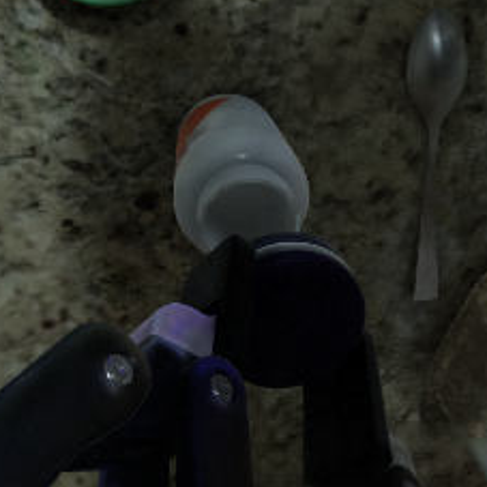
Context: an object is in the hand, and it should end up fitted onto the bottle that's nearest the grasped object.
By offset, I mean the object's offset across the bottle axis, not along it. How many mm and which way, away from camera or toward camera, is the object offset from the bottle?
6.4 mm away from the camera.
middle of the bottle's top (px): (250, 226)
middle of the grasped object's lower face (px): (281, 296)
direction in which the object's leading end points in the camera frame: [-0.20, -0.38, 0.91]
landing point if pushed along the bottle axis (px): (264, 240)
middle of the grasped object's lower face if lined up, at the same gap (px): (264, 281)
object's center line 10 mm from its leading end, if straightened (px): (288, 318)
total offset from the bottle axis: 7.2 mm
